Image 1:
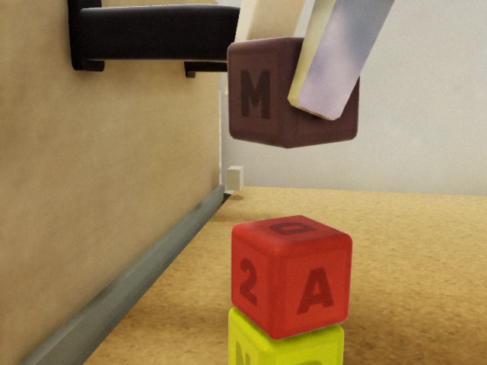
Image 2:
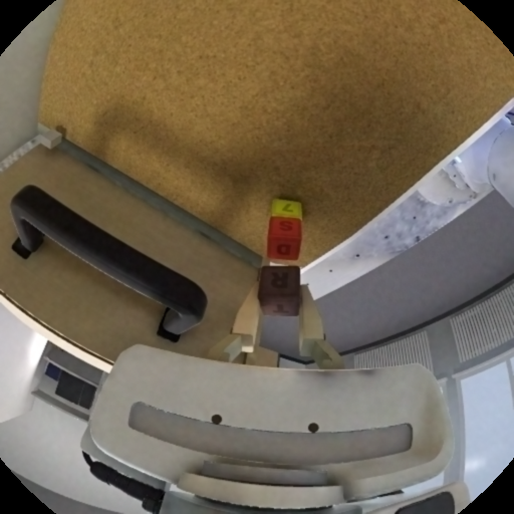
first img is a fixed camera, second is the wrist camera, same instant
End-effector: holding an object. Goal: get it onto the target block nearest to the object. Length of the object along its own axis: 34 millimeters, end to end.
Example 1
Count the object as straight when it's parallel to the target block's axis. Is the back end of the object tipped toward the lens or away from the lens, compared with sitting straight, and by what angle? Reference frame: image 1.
Toward the lens, 2°
